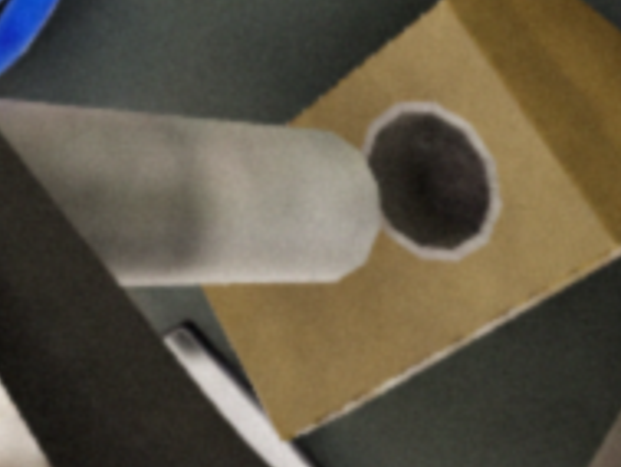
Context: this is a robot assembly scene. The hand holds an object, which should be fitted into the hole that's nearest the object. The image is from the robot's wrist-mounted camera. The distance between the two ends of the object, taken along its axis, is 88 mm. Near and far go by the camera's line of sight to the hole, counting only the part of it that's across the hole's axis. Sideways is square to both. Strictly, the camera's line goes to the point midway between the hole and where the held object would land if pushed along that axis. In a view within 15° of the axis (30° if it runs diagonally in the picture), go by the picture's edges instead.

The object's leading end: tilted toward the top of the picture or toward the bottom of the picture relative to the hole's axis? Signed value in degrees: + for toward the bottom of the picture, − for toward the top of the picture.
10
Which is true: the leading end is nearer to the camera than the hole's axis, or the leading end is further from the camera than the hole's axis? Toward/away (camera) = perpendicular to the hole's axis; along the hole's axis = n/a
nearer
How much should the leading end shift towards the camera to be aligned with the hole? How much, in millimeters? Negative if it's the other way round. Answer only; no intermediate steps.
-2.5
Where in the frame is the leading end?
(329, 204)
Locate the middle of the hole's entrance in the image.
(426, 180)
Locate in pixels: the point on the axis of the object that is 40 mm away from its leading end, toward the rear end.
(55, 193)
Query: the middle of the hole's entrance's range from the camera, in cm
16.7 cm
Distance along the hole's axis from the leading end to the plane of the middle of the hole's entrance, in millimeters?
22.8 mm
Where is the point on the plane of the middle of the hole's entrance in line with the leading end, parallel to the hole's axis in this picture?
(443, 173)
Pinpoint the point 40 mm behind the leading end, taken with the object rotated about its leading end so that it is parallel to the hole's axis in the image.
(56, 279)
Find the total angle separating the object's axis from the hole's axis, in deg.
10°
